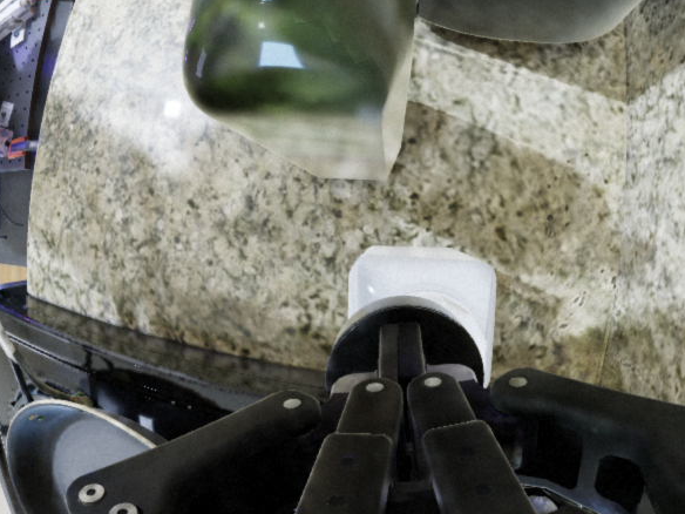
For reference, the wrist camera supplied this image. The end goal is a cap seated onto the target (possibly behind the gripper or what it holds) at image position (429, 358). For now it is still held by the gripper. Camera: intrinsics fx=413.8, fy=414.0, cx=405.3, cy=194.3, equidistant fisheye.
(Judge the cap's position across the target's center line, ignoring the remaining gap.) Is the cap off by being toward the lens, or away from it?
Toward the lens, 3.5 mm.

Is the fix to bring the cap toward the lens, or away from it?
Away from the lens, 3.5 mm.

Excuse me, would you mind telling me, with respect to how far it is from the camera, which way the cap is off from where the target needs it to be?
Too near the camera

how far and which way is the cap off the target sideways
10.7 mm left

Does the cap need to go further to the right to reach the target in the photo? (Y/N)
Y

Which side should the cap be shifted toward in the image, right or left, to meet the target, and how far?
Right, 10.7 mm
